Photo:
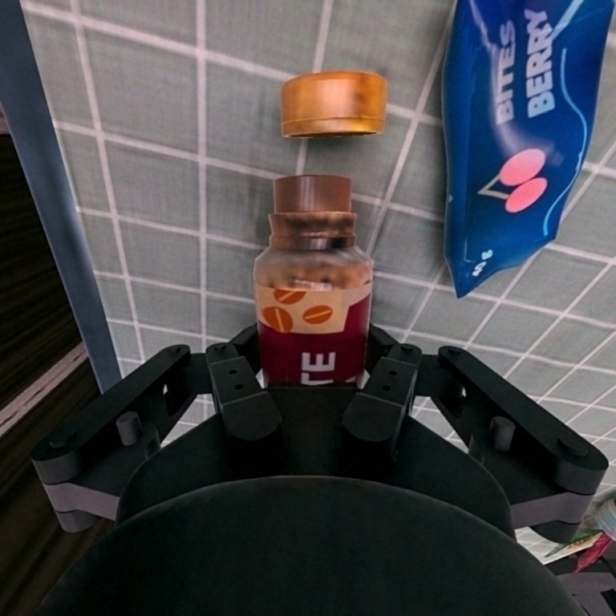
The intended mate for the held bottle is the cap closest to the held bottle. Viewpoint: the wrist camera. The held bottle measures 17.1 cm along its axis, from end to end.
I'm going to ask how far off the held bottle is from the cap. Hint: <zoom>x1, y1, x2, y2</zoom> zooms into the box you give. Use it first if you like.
<zoom>140, 90, 470, 420</zoom>
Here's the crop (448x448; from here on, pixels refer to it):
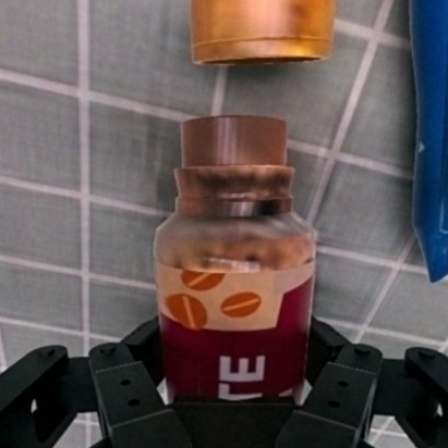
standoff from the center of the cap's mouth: 15.8 mm
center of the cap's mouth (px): x=260, y=61
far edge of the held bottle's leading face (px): x=235, y=130
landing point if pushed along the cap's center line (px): x=233, y=62

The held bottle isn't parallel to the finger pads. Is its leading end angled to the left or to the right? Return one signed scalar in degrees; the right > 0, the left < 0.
0
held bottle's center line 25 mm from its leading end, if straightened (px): x=235, y=204
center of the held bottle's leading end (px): x=233, y=124
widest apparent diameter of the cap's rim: 121 px
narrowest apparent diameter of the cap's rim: 7 px

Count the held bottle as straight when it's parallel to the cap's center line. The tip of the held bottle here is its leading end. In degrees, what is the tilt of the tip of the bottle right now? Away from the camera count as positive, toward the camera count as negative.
+13°

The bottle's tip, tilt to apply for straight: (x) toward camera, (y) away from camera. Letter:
x
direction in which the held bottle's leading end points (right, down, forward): [-0.01, -0.95, -0.33]

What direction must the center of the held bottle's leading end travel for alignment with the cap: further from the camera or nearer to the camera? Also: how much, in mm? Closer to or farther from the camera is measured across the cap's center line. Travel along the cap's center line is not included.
Can't tell exactly from this view: somewhere between 9.0 mm nearer and 12.0 mm further. I'd look again from closer, or from another side.
